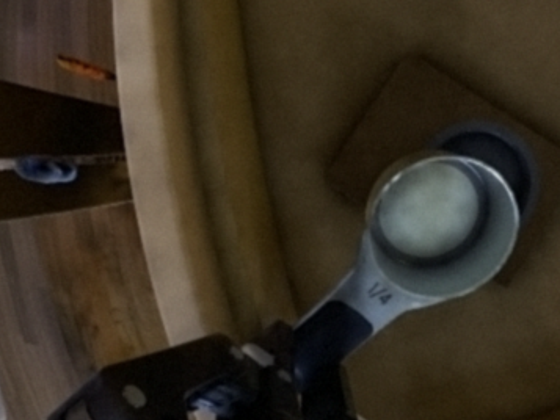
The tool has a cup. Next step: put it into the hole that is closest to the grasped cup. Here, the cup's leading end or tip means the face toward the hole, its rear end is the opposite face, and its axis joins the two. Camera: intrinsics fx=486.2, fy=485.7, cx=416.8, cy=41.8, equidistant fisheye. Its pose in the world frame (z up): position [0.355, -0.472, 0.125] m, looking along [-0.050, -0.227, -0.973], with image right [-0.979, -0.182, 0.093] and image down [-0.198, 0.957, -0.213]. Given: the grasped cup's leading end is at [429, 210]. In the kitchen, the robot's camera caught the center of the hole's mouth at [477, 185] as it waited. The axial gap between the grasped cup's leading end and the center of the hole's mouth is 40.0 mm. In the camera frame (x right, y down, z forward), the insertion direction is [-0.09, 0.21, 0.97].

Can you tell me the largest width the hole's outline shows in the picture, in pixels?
111 px
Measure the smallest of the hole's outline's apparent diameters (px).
107 px
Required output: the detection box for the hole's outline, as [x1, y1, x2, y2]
[422, 129, 530, 239]
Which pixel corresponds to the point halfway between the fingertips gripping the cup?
[295, 358]
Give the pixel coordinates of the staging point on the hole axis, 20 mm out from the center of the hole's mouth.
[486, 188]
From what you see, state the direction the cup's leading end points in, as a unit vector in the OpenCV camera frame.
[-0.21, 0.01, 0.98]
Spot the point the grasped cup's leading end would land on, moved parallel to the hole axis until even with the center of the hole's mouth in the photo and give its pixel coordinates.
[420, 200]
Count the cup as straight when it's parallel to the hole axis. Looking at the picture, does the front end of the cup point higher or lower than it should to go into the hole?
higher
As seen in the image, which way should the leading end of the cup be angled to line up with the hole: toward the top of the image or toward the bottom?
bottom
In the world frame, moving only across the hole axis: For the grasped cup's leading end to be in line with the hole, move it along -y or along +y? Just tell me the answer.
-y
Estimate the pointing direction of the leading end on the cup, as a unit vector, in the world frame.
[0.16, -0.17, -0.97]
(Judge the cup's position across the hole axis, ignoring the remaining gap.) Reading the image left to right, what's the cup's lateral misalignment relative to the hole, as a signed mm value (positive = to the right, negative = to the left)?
-29.5 mm
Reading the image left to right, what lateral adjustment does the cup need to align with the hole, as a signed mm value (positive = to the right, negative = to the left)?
+29.5 mm
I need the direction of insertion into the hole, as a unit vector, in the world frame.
[0.00, 0.00, -1.00]
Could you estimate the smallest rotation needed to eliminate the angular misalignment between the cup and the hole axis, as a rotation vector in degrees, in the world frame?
[10, 9, 0]
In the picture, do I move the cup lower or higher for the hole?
Move it higher in the picture.
